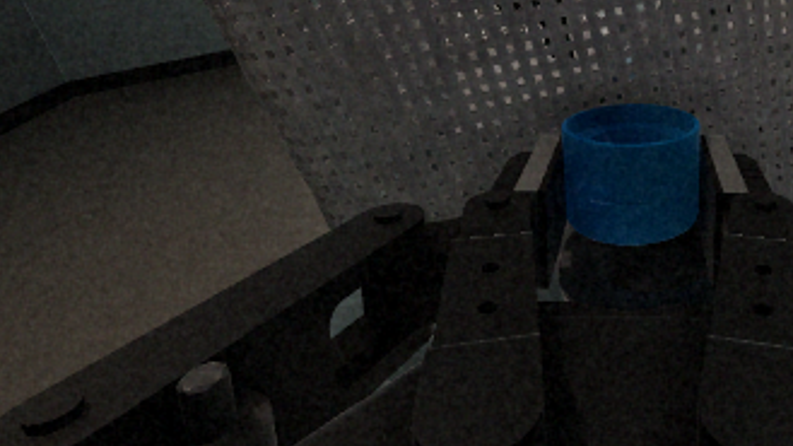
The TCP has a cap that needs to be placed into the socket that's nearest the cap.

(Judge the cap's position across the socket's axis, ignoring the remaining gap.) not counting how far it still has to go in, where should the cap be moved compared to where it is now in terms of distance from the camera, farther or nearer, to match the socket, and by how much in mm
farther, 3.6 mm
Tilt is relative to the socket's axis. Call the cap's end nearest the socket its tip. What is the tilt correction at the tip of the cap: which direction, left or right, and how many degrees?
Right, 9°
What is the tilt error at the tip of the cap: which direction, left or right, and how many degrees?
Left, 9°
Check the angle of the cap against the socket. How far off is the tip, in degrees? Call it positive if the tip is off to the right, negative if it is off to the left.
-9°
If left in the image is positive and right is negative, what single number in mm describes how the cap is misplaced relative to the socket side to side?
+5.8 mm
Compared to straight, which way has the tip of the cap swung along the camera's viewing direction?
Toward the camera
